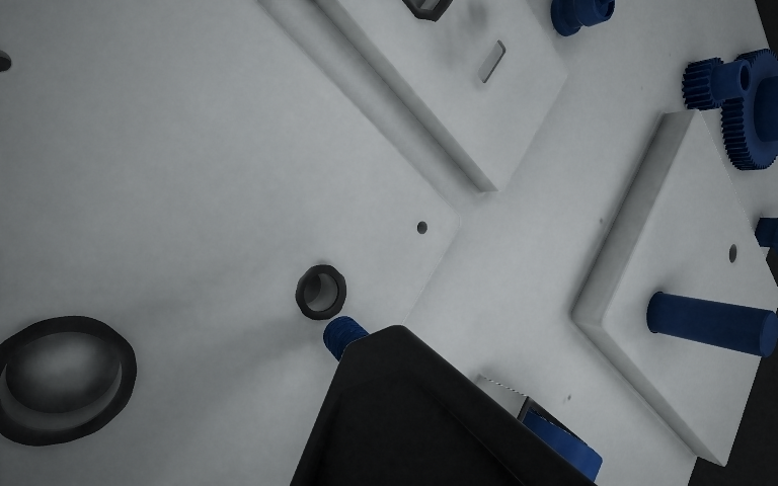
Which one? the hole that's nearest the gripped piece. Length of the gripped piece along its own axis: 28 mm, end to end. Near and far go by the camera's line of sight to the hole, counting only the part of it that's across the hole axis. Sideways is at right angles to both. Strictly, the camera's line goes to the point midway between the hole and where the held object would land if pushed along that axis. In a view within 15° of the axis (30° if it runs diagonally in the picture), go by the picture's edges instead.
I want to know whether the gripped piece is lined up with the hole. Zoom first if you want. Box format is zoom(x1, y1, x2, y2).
zoom(270, 240, 440, 410)
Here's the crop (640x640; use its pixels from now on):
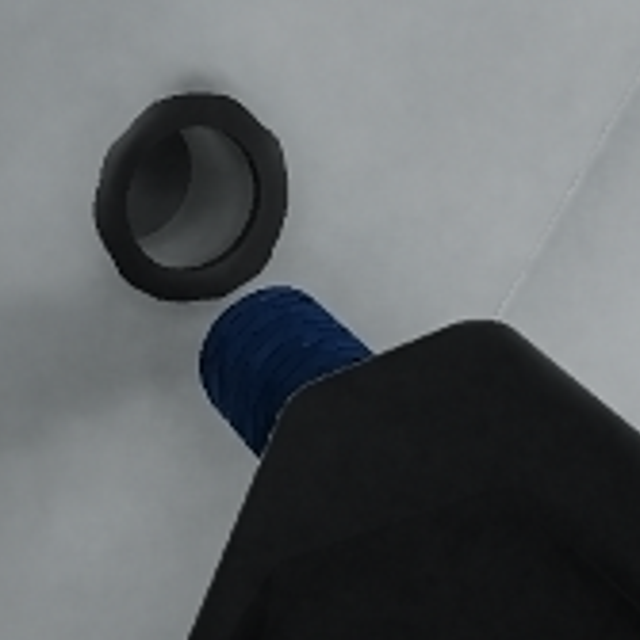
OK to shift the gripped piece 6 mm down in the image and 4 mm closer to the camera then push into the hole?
No. That move goes the wrong way. Tilt the gripped piece's tail end 8° up in the image and 2° farther from the camera, pivoting on its leading end. Shift the gripped piece 6 mm up in the image and 4 mm closer to the camera. Then slide it straight in.
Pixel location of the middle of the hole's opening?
(195, 199)
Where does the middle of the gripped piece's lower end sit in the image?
(263, 351)
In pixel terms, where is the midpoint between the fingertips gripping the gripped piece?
(494, 433)
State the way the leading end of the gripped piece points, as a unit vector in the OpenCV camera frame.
[-0.46, -0.18, 0.87]
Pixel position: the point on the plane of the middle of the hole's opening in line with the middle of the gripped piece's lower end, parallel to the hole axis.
(204, 321)
